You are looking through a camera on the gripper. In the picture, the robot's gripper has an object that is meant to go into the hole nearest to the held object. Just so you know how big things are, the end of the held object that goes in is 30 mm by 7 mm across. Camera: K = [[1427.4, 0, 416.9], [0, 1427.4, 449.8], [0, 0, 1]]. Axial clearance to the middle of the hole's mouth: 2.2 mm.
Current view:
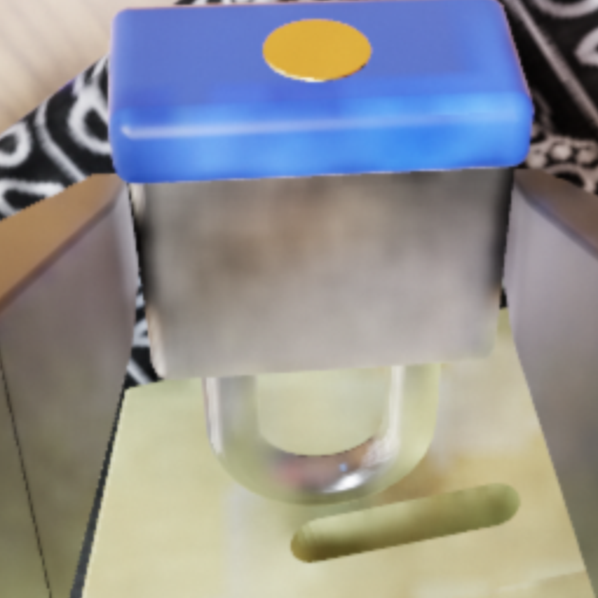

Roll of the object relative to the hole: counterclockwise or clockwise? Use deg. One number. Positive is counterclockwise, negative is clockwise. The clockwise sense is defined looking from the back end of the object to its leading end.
3.9
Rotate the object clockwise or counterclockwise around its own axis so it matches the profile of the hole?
clockwise
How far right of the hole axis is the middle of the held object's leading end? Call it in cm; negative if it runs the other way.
-0.93
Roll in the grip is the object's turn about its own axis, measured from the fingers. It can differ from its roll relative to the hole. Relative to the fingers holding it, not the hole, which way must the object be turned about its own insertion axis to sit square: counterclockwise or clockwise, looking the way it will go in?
Clockwise
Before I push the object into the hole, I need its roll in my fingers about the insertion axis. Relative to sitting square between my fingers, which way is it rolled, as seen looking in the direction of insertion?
Counterclockwise
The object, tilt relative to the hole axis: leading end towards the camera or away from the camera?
away
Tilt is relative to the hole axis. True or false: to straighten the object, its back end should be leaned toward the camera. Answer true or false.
false
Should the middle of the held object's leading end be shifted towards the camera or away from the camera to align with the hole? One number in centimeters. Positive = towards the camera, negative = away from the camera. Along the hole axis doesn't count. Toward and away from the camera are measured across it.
0.81
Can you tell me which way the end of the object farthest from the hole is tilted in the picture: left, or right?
Right
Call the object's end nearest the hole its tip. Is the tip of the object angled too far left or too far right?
Too far left
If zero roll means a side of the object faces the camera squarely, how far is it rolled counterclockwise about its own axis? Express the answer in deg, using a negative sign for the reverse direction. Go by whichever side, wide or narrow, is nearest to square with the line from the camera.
4.2
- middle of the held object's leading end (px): (323, 497)
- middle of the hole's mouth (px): (404, 522)
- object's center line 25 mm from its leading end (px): (321, 369)
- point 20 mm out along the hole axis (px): (367, 405)
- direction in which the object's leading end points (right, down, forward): [-0.04, 0.67, 0.74]
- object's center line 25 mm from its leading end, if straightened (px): (272, 350)
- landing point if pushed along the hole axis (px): (327, 509)
